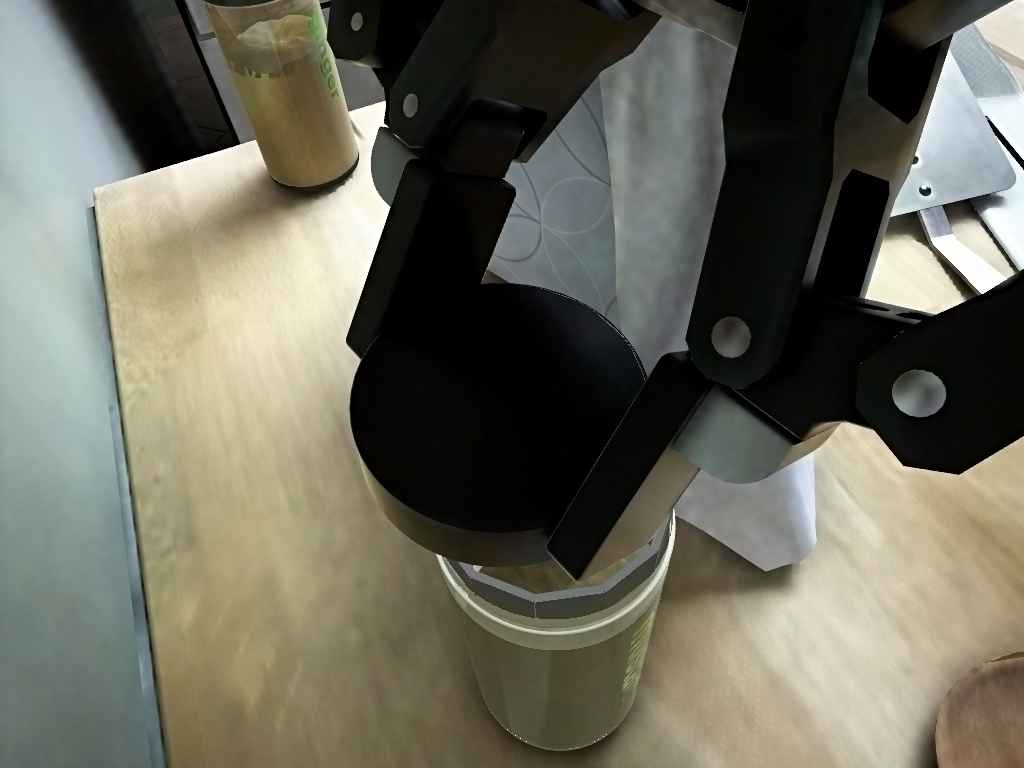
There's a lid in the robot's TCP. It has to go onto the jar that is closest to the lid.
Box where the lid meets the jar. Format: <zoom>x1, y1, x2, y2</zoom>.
<zoom>290, 178, 880, 768</zoom>
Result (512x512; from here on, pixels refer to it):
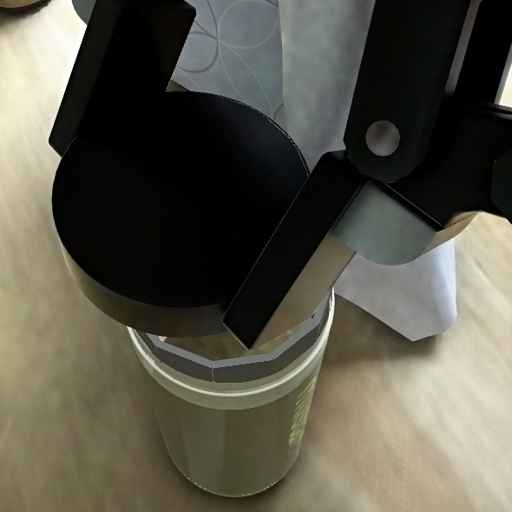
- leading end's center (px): [183, 221]
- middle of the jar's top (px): [225, 263]
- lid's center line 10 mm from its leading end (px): [182, 194]
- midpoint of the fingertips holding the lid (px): [167, 236]
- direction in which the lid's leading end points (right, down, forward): [0.01, 0.59, 0.81]
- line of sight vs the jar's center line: 30°
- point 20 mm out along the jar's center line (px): [222, 208]

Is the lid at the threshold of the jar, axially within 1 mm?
no
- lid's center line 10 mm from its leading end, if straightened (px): [179, 193]
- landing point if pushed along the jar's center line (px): [186, 237]

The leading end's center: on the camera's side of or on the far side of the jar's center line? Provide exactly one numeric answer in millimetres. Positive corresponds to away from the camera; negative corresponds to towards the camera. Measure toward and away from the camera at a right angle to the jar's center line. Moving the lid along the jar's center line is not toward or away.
7.3

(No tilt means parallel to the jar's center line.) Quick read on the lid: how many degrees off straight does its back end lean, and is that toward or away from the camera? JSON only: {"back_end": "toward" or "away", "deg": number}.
{"back_end": "toward", "deg": 2}

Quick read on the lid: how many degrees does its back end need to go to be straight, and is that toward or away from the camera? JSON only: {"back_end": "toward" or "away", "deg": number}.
{"back_end": "away", "deg": 2}
